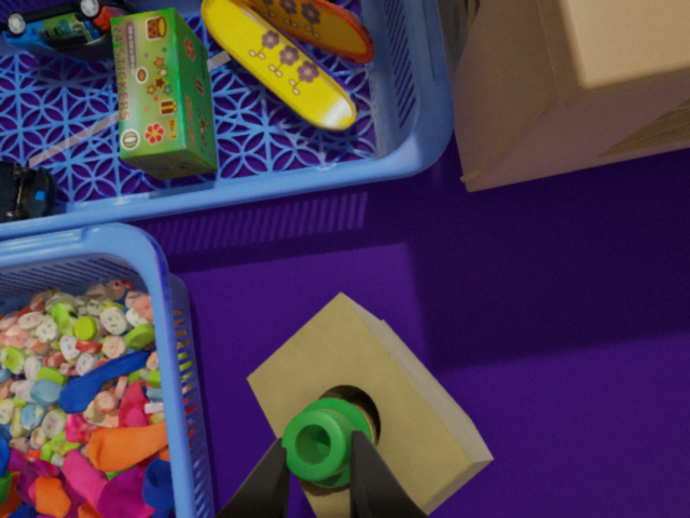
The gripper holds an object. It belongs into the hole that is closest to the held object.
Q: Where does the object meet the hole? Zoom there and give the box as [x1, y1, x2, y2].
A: [210, 338, 390, 518]
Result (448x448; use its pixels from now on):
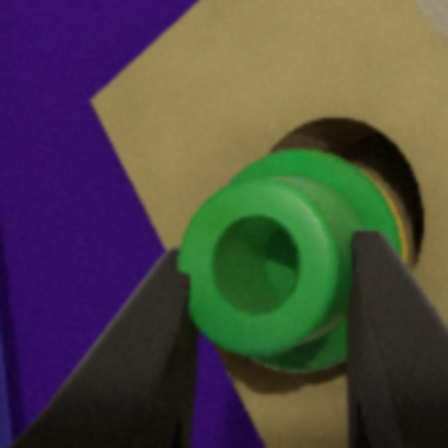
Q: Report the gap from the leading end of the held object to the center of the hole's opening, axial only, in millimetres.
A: 4.6 mm
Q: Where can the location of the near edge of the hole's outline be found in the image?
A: (424, 224)
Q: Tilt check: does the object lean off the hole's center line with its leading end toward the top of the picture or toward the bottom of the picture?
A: Up
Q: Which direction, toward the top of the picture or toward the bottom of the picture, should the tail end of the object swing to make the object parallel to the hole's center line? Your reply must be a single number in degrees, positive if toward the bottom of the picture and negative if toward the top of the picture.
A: -1.5
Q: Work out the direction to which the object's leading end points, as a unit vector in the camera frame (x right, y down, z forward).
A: [0.15, 0.36, 0.92]
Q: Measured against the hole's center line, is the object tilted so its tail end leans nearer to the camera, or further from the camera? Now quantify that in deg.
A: Nearer, 16.3°
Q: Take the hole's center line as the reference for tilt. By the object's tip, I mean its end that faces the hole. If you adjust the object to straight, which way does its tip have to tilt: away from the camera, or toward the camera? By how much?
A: Toward the camera, 16.3 degrees
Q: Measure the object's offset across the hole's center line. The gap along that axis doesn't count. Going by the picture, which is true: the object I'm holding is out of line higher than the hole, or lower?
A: lower
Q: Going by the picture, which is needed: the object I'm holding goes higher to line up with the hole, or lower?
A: higher
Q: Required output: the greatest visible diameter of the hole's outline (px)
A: 212 px
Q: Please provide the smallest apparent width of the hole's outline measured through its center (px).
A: 178 px
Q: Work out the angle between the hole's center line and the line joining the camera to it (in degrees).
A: 25.2°
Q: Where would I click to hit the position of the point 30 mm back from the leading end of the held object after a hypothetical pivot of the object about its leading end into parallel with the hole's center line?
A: (176, 249)
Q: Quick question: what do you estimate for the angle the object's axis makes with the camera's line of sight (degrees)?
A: 9.9°
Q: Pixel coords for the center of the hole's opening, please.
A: (331, 219)
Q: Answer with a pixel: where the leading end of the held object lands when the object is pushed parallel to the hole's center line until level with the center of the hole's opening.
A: (329, 254)
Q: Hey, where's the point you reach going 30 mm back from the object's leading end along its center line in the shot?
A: (258, 264)
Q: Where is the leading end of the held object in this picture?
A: (313, 253)
